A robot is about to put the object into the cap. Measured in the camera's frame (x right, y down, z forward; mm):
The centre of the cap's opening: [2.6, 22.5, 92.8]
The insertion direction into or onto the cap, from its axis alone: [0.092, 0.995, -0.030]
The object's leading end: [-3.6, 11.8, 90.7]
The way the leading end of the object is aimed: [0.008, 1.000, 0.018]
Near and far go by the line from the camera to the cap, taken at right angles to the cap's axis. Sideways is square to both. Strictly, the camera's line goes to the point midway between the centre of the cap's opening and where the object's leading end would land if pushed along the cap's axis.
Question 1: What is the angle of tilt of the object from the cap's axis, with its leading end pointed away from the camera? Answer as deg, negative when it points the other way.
+3
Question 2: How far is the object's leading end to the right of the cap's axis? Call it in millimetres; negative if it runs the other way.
-5.2
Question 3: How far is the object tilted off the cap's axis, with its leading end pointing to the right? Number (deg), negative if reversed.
-5
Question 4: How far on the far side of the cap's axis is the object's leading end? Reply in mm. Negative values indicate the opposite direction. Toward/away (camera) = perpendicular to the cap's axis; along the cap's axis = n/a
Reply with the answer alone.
-2.3
